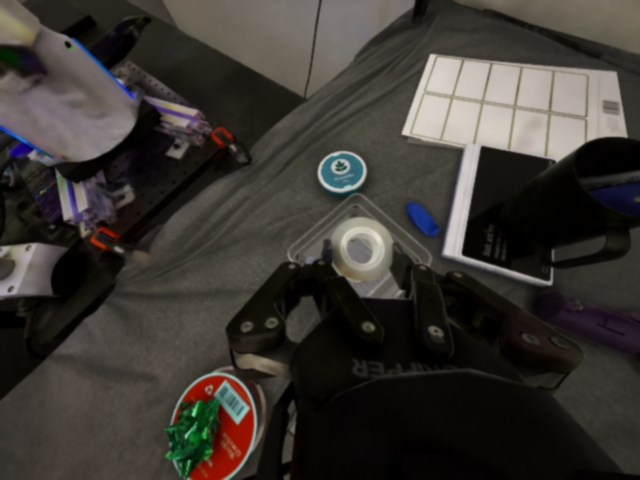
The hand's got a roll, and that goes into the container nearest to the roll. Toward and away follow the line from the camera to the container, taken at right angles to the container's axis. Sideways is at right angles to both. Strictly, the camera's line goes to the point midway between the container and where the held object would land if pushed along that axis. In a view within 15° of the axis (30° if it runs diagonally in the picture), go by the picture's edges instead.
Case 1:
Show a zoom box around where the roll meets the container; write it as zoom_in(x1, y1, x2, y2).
zoom_in(210, 100, 470, 360)
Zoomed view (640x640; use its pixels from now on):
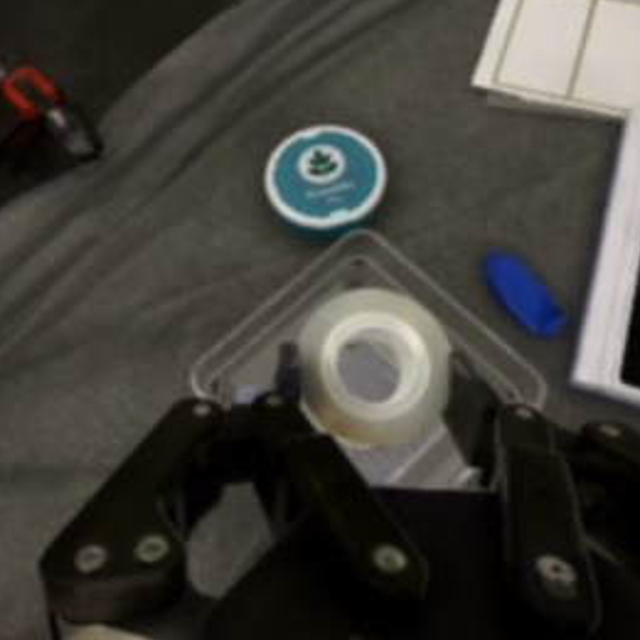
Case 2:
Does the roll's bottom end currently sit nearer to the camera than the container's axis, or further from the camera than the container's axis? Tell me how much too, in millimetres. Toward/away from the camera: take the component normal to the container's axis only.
further, 1.9 mm
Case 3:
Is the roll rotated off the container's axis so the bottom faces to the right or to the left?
left
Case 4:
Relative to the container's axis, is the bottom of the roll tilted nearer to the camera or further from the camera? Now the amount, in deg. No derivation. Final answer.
further, 3.8 degrees
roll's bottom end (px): (364, 373)
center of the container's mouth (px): (361, 381)
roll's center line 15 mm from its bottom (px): (372, 366)
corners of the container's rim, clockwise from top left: (187, 375), (362, 225), (551, 388), (360, 578)
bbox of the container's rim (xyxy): [187, 225, 551, 578]
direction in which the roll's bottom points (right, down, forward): [0.01, 0.22, 0.98]
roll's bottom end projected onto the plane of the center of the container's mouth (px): (363, 376)
